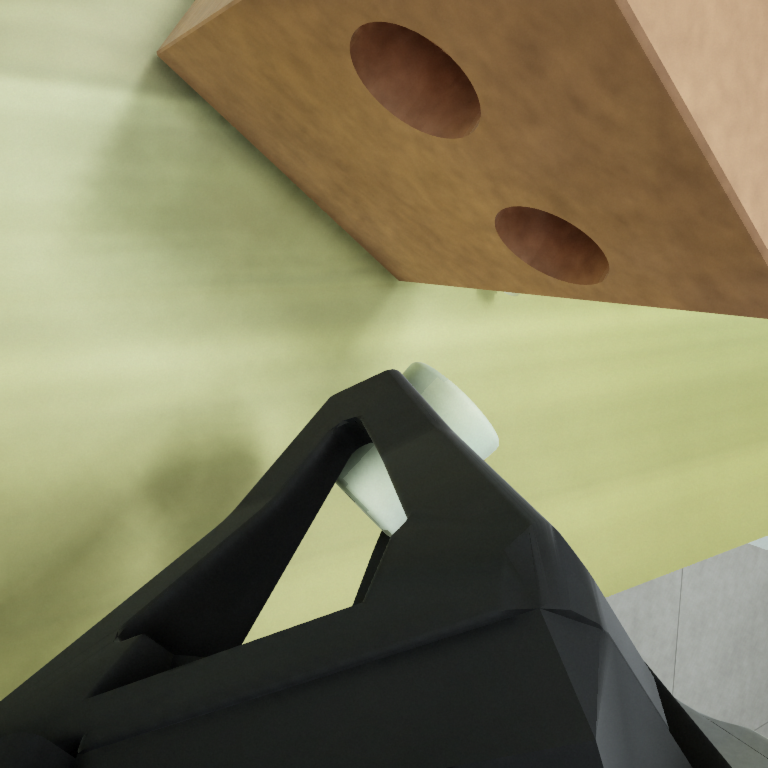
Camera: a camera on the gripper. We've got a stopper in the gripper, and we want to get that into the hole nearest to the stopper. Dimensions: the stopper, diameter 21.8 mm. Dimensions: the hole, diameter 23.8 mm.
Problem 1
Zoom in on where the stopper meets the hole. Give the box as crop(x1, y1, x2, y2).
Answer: crop(298, 120, 768, 590)
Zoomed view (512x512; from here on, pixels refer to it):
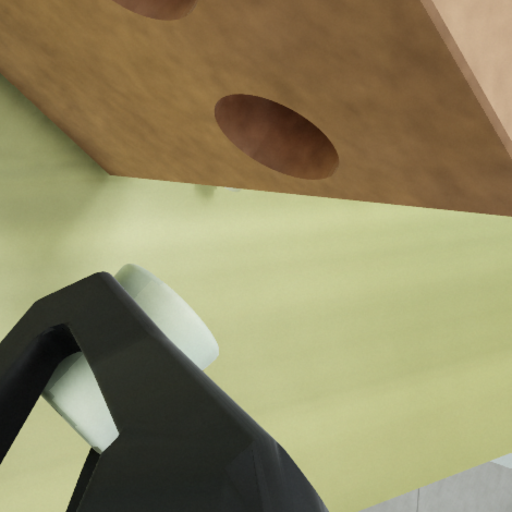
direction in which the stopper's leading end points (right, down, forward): [0.71, -0.69, 0.16]
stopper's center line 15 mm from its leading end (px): (109, 371)
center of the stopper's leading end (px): (173, 308)
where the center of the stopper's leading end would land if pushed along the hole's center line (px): (272, 139)
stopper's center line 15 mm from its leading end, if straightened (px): (127, 385)
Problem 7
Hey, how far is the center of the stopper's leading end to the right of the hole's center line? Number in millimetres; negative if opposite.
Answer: -0.2
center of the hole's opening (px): (274, 138)
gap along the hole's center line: 35.0 mm
